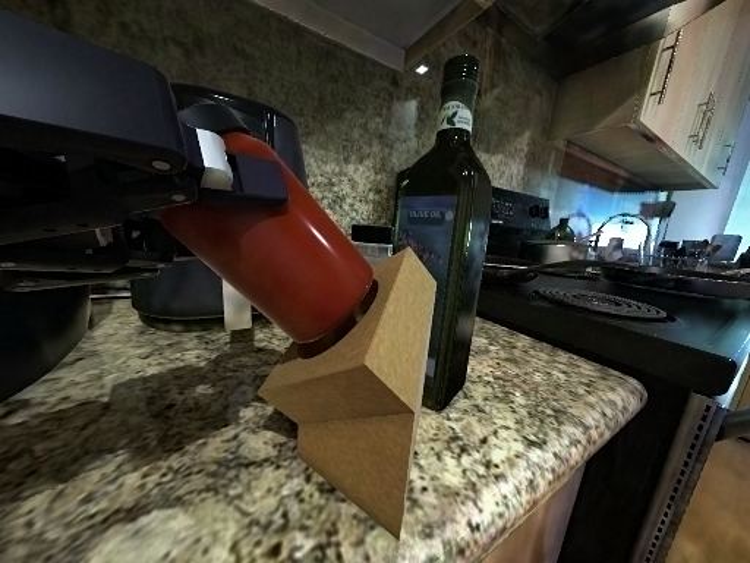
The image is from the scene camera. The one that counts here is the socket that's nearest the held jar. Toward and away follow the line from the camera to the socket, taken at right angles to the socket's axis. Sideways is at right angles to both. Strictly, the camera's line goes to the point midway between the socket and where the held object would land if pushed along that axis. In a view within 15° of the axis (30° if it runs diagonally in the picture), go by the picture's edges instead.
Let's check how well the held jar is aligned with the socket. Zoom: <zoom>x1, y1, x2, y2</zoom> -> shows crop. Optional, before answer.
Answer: <zoom>210, 190, 450, 430</zoom>
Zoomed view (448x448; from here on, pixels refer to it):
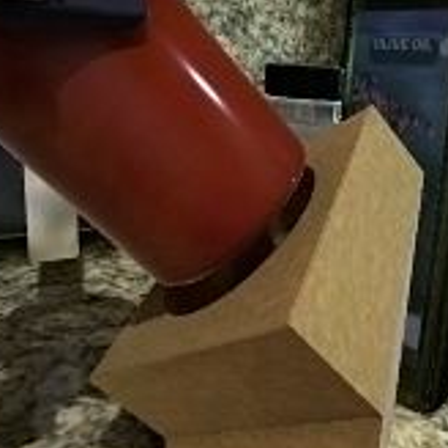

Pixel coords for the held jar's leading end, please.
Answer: (235, 213)

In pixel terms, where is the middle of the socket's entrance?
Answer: (238, 233)

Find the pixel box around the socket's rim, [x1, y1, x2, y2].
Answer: [164, 165, 315, 316]

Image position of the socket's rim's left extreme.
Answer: (164, 305)

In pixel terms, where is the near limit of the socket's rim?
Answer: (264, 262)

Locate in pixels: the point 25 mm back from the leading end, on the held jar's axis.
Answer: (188, 165)

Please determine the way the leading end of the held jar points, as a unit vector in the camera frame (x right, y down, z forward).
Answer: [0.61, 0.71, 0.34]

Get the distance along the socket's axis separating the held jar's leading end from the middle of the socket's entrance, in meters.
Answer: 0.0057 m

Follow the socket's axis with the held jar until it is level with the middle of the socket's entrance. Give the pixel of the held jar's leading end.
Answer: (245, 223)

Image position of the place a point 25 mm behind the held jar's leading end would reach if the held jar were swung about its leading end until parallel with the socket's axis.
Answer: (189, 164)

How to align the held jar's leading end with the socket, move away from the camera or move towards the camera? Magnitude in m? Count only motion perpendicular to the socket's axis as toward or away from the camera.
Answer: Unclear from this view: probably between 0.0120 m towards and 0.0010 m away. A closer look or another angle would help.

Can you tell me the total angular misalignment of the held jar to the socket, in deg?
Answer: 1°
